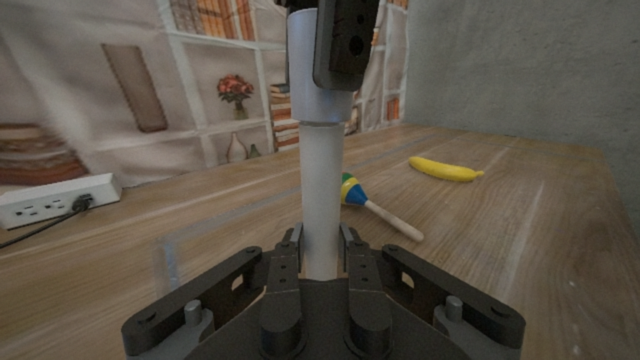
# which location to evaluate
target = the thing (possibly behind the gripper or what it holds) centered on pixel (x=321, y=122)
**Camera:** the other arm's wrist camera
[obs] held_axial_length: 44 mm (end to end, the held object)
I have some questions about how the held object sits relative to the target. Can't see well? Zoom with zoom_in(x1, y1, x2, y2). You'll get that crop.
zoom_in(280, 70, 380, 170)
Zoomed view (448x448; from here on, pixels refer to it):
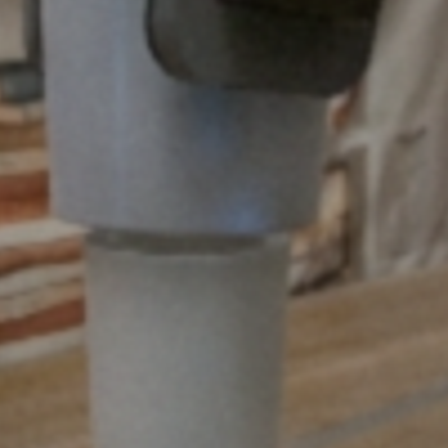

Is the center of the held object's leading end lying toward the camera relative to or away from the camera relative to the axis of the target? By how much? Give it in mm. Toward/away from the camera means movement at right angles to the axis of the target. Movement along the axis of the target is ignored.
Hard to tell from this view: probably between 8.0 mm toward and 7.0 mm away. I'd look again from closer, or from another side.

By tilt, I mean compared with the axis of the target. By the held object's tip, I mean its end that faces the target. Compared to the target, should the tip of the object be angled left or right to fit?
Right.

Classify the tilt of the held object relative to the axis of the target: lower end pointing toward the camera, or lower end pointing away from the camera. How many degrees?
Toward, 1°

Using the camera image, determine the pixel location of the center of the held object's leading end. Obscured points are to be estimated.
[184, 215]

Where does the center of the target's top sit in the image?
[186, 234]

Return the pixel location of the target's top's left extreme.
[81, 234]

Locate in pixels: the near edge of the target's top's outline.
[186, 254]

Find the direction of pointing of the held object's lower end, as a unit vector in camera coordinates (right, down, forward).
[-0.02, 0.90, 0.43]

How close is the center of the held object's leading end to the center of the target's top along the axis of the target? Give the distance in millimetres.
2.3 mm

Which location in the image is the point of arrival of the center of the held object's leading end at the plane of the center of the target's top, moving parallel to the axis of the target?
[185, 233]

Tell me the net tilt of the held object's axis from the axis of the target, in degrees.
2°
